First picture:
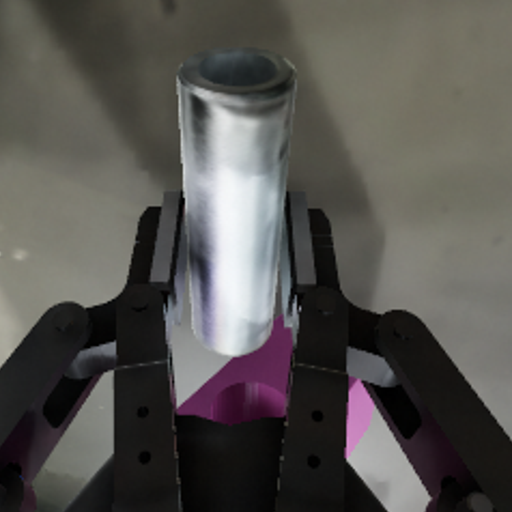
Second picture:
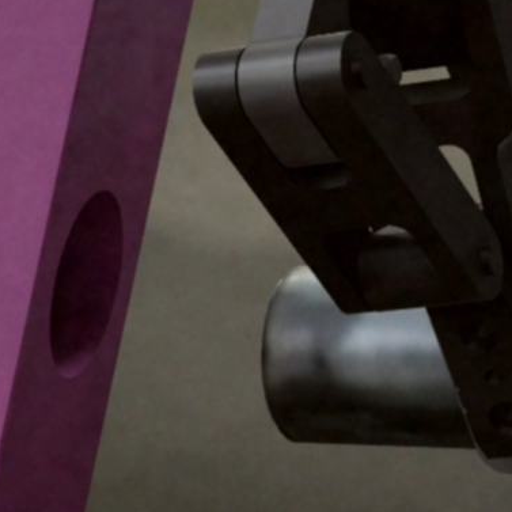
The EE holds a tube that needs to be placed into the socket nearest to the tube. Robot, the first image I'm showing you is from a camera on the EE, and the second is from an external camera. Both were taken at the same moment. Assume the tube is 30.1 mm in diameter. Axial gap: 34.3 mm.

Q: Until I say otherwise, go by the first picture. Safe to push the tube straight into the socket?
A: No. Swing the tube's tail end 12.1° away from the viewer, pivoting on its leading end. Shift the tube 8.9 mm to the right and 11.5 mm toward the viewer. Then guide it straight in.
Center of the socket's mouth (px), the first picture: (251, 413)
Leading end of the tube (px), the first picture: (232, 324)
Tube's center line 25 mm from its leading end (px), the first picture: (233, 279)
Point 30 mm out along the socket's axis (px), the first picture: (255, 355)
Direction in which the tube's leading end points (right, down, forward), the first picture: [0.00, 0.75, 0.66]
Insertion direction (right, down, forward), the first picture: [-0.01, 0.87, 0.48]
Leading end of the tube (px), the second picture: (293, 354)
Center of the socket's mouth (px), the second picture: (87, 284)
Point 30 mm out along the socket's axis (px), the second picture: (252, 319)
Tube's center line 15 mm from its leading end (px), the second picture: (375, 356)
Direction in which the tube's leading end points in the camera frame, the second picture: [-0.90, -0.02, 0.43]
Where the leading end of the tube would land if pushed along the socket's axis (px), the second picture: (107, 314)
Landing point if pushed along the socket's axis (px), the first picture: (230, 389)

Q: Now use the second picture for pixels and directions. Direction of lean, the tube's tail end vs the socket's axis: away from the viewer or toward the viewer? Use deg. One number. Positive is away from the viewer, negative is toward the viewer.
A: -6.9

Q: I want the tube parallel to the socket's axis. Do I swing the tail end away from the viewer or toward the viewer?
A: Away
